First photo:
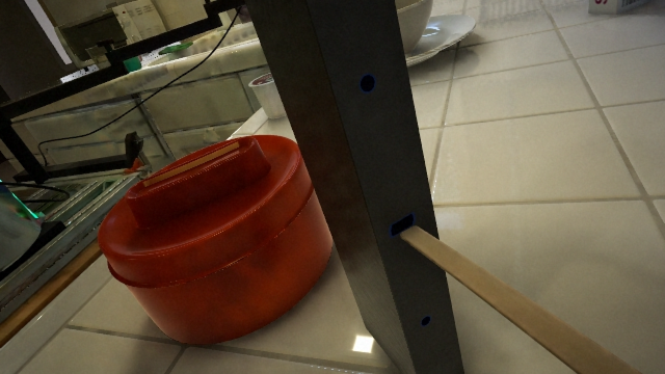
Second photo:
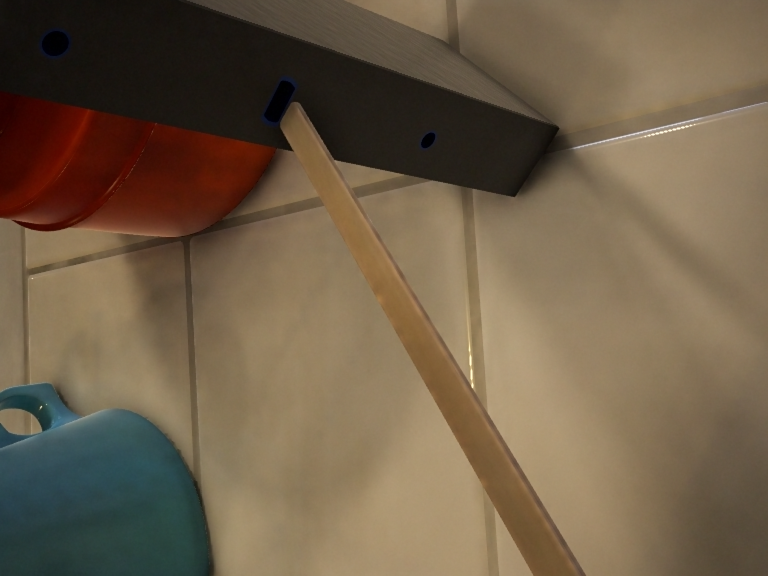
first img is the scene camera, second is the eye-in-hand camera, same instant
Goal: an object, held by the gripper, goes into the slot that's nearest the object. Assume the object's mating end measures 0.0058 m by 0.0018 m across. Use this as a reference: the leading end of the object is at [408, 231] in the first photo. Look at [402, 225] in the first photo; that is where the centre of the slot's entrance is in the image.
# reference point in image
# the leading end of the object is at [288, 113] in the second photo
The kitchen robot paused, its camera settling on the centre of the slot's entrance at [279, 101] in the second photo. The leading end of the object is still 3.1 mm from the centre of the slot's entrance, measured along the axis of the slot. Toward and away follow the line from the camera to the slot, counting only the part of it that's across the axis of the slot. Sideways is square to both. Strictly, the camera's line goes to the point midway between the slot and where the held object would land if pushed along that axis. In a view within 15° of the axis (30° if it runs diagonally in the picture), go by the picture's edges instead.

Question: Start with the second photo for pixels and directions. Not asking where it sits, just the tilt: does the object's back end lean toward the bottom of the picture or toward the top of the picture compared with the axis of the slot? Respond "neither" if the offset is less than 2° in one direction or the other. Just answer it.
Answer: down

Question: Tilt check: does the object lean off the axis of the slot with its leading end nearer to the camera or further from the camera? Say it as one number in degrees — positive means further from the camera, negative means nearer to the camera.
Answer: 7.5

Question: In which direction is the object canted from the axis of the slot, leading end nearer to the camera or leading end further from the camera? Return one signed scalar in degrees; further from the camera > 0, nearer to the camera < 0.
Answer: 7.5

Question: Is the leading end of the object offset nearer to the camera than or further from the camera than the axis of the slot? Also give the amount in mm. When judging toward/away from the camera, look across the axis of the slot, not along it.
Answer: further, 0.2 mm

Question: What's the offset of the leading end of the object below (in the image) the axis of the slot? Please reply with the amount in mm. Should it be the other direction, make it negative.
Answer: 0.3
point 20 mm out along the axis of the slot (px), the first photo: [453, 262]
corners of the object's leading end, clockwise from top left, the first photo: [398, 233], [415, 224], [417, 228], [400, 237]
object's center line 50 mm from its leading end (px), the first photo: [563, 351]
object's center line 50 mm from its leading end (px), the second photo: [413, 327]
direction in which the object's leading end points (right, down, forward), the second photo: [-0.39, -0.68, 0.61]
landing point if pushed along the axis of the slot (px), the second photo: [278, 104]
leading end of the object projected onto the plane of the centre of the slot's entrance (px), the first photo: [401, 226]
